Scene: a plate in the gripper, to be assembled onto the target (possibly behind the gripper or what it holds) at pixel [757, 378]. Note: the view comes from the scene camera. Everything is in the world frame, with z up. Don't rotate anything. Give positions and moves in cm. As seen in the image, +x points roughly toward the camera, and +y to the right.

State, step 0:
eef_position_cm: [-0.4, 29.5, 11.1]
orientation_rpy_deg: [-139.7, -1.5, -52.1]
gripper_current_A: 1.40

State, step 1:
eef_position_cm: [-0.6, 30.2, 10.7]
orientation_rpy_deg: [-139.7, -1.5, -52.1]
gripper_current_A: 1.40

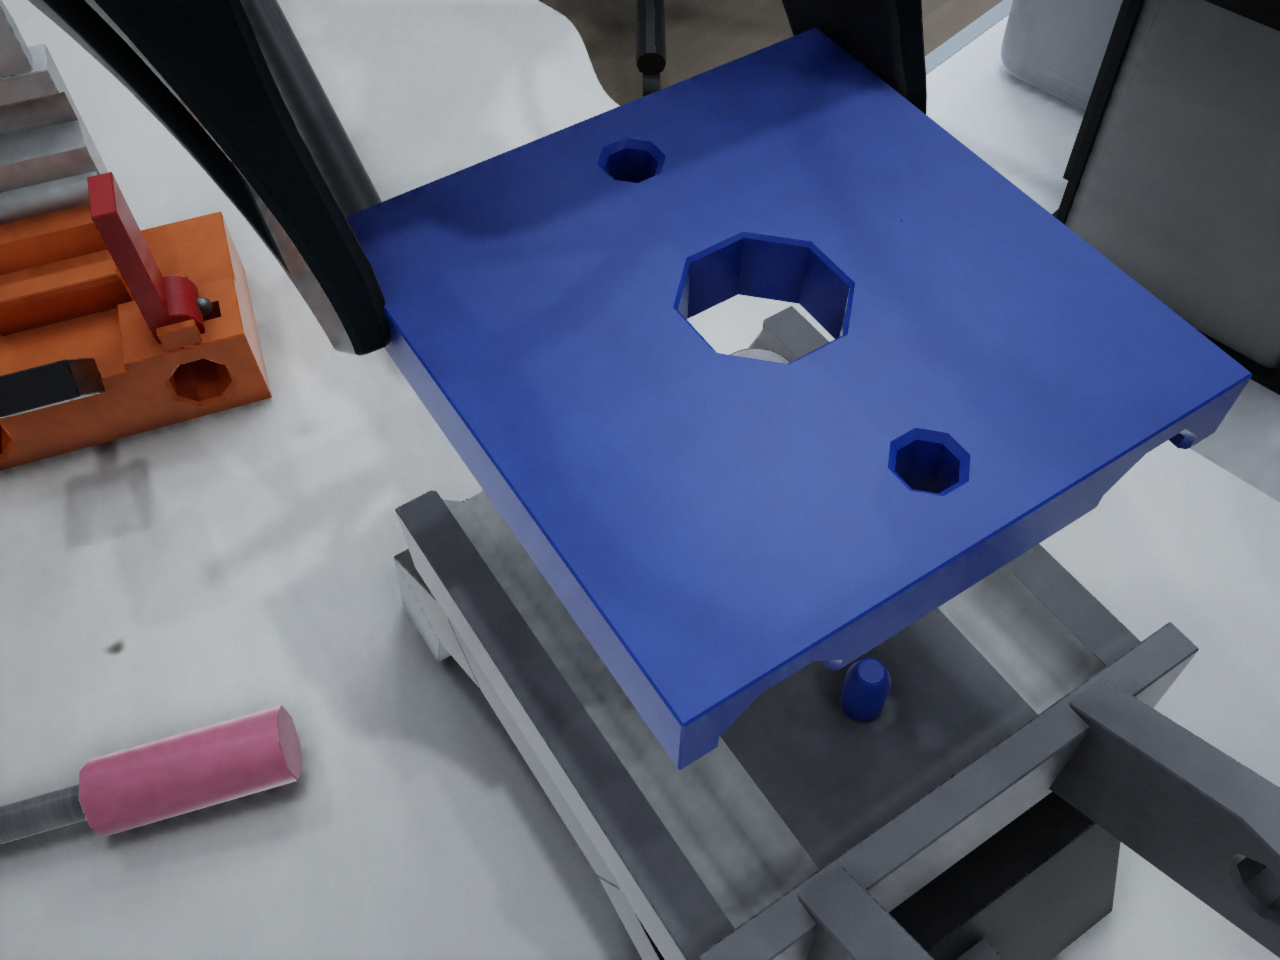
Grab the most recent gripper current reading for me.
1.40 A
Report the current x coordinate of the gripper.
-0.6 cm
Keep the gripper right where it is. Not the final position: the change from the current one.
[0.0, 0.0, 0.0]
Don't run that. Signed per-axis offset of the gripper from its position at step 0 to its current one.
[-0.2, 0.7, -0.4]
